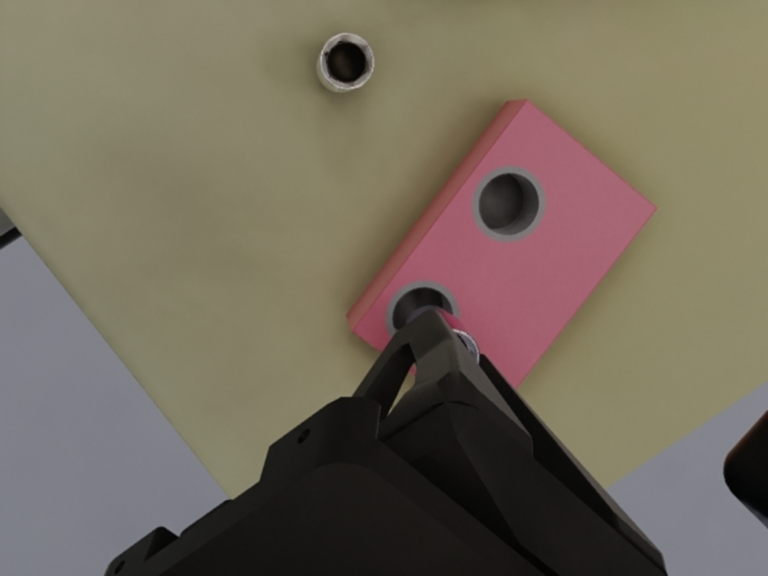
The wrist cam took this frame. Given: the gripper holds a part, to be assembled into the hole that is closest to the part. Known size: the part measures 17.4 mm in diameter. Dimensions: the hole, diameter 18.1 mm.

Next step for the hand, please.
Swing the part's back end 5° up in the image, pivoting on its leading end. Move the part 1 mm left and 3 mm up in the image. Then push it straight in.
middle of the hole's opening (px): (422, 317)
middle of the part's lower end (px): (428, 328)
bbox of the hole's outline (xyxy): [392, 287, 452, 347]
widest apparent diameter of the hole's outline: 62 px
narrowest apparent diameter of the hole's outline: 58 px
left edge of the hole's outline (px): (392, 318)
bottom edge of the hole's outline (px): (422, 347)
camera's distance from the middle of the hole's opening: 23.2 cm
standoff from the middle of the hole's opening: 3 mm
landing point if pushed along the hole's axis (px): (426, 326)
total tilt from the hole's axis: 6°
